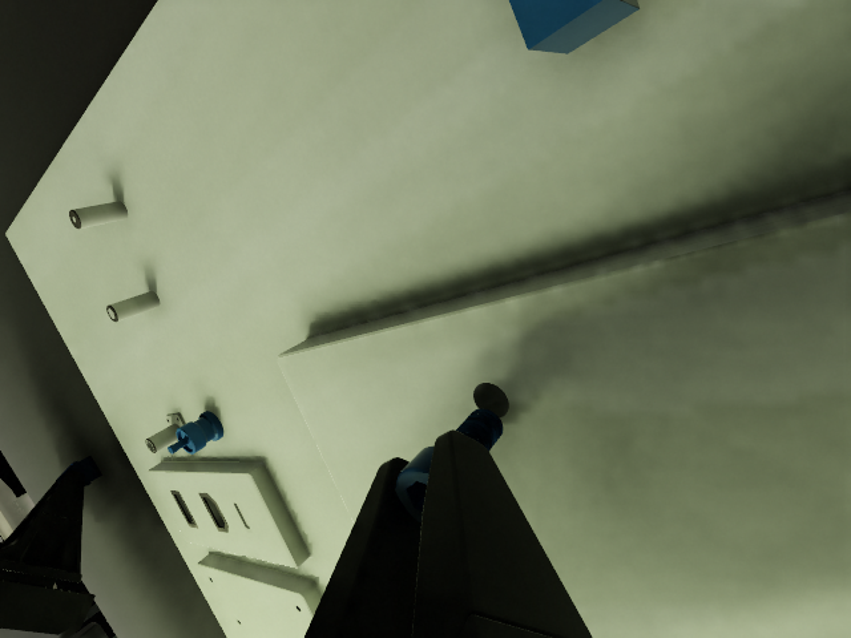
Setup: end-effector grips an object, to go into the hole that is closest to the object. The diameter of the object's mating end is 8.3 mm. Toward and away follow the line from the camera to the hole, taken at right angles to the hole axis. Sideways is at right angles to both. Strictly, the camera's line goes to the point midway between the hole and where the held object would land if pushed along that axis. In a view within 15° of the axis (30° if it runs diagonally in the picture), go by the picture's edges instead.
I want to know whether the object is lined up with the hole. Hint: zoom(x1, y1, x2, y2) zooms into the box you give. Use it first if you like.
zoom(420, 340, 560, 480)
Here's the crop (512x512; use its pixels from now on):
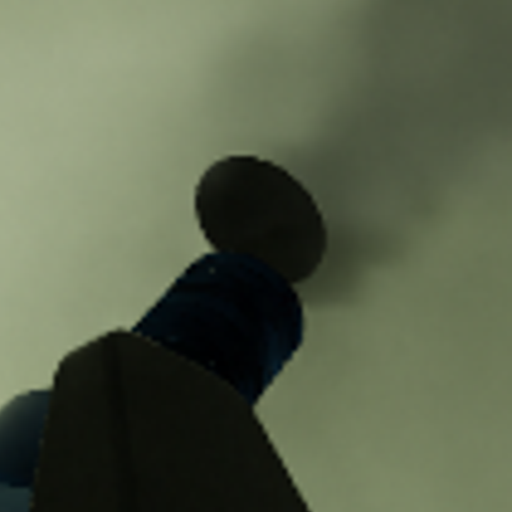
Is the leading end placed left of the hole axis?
no
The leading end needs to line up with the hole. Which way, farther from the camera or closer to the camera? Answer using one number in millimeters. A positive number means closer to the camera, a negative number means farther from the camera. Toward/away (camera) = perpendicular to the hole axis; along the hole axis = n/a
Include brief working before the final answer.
Leading end at x=243, y=305, hole at x=258, y=221
Gap along the axis ≈ 3.5 mm
Pushed straight in, it lands at x=269, y=277
Its miss has a component of 34.0 px farther from the camera
Scale that way ≈ 11.59 px/mm
Offset = 34.0 / 11.59 = 2.9 mm
So: 2.9
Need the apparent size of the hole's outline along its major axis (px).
145 px
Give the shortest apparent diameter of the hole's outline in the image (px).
105 px
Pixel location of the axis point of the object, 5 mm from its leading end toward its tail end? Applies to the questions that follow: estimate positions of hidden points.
x=210, y=346
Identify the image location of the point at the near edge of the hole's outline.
x=294, y=180
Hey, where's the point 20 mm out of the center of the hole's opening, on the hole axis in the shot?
x=92, y=398
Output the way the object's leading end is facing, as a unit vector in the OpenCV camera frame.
[0.51, -0.32, 0.80]
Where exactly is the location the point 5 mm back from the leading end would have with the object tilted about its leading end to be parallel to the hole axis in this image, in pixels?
x=205, y=349
